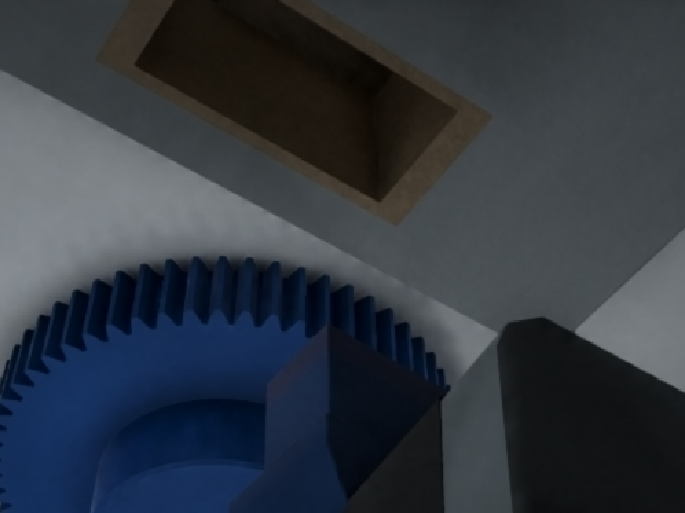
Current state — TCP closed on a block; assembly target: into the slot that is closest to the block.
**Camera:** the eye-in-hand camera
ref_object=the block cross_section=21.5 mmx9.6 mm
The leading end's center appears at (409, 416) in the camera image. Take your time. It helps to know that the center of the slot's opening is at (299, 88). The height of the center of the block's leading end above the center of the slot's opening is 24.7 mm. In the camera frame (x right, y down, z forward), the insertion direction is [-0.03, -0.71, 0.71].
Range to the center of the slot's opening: 9.5 cm
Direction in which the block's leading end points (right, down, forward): [-0.04, -0.70, 0.71]
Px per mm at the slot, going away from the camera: 11.8
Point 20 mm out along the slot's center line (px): (295, 255)
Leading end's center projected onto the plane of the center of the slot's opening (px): (393, 196)
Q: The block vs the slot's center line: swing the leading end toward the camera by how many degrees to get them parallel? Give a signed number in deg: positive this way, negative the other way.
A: 1
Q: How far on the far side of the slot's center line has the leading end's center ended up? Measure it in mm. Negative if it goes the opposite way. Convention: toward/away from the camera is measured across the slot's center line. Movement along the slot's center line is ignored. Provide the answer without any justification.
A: 10
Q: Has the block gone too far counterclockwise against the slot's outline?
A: No
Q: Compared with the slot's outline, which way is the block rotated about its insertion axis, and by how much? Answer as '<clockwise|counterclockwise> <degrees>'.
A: clockwise 4
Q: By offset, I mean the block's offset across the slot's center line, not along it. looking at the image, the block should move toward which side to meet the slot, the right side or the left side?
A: the left side
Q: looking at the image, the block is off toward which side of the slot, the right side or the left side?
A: the right side
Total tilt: 1 degree
